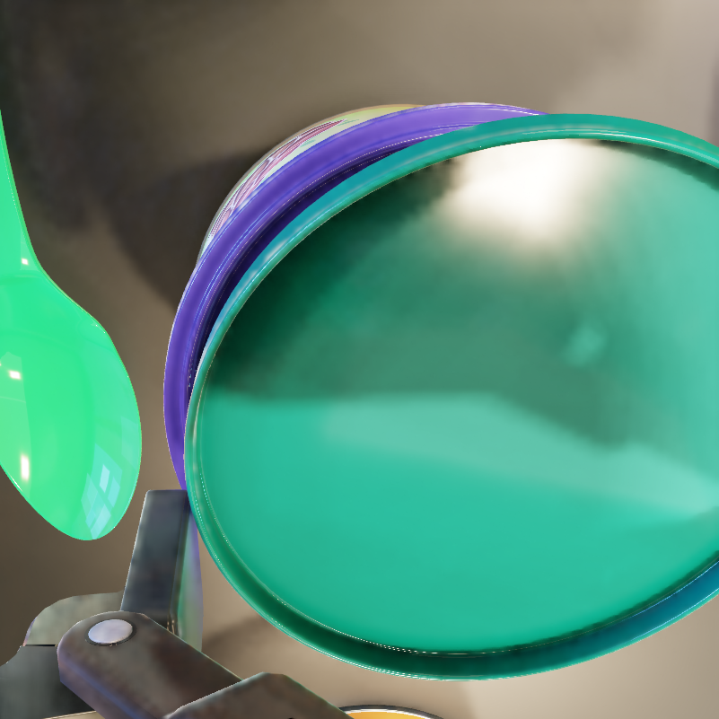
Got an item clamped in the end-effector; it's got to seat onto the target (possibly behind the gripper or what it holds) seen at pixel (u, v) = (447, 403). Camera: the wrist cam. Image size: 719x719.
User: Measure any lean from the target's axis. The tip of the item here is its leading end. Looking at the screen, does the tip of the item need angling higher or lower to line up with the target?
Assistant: Lower
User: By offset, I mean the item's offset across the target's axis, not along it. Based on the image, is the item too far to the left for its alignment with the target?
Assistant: No
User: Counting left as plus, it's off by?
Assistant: -3.9 mm
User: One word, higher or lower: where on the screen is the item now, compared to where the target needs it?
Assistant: higher
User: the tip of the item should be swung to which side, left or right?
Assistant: left
